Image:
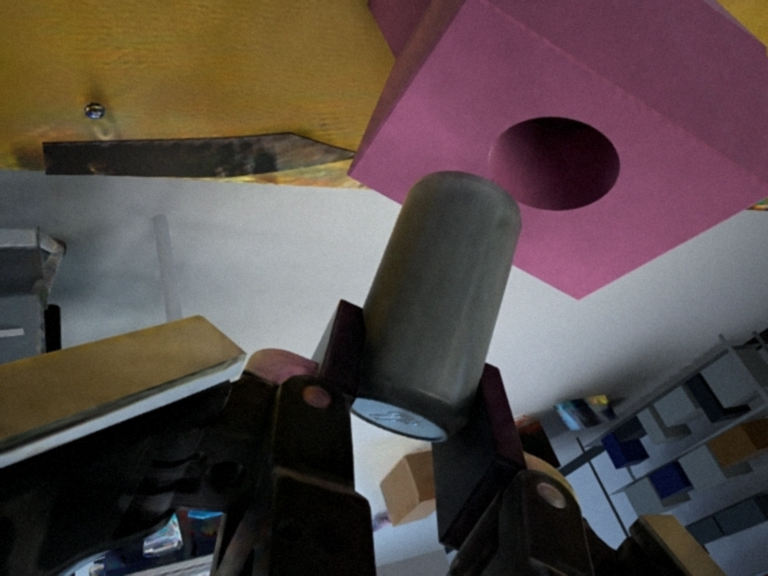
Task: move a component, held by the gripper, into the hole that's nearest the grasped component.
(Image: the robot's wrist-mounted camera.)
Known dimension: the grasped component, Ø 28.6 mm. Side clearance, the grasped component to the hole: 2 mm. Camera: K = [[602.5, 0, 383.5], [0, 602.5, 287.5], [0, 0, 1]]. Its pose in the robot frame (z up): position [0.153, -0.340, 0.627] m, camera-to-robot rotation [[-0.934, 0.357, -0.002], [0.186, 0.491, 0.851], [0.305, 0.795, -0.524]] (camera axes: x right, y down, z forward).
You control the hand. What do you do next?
Swing the component's tail end 2.9° to the right and 5.7° toward the viewer, pivoting on its leading end. Shift the component 18 mm to the right and 2 mm away from the viewer. Then guide it straight in.

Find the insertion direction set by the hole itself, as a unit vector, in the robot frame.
[-0.55, 0.09, -0.83]

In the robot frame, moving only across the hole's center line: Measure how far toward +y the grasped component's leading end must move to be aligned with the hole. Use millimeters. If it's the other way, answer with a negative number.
5

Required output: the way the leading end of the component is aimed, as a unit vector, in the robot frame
[-0.60, 0.00, -0.80]

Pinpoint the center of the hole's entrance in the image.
(551, 167)

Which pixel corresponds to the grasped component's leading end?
(465, 207)

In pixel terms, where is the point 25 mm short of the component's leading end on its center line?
(435, 296)

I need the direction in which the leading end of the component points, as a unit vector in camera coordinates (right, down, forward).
[0.32, -0.85, 0.42]

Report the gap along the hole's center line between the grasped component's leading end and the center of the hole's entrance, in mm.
21 mm

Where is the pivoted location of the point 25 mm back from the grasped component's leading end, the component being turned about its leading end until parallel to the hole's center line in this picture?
(441, 292)

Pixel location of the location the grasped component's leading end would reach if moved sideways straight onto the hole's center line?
(540, 229)

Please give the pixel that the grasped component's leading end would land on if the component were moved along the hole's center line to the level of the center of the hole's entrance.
(481, 147)
